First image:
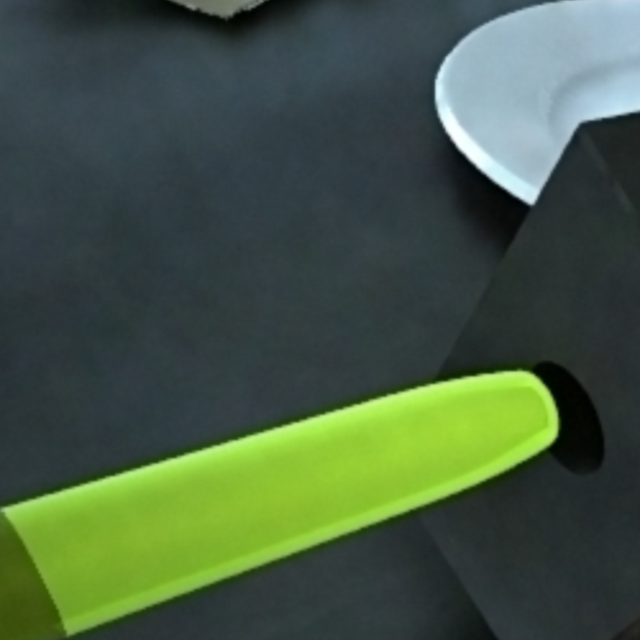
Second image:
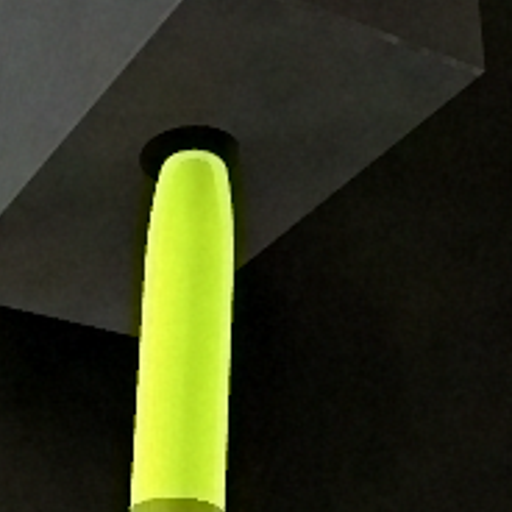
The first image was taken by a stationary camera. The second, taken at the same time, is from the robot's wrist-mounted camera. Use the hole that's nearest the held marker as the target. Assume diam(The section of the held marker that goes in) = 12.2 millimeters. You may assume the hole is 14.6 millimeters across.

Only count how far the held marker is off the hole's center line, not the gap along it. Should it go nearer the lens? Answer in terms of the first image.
No
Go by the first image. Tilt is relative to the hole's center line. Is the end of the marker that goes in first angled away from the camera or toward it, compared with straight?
toward
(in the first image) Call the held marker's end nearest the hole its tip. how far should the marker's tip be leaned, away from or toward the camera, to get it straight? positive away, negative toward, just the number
+4.0°
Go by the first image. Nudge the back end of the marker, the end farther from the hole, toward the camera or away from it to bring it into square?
Toward the camera
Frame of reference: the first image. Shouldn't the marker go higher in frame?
No
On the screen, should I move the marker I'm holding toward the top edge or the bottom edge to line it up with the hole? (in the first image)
bottom
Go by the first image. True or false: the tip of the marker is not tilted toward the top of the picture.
True
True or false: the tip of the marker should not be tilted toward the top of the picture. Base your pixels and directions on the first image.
False
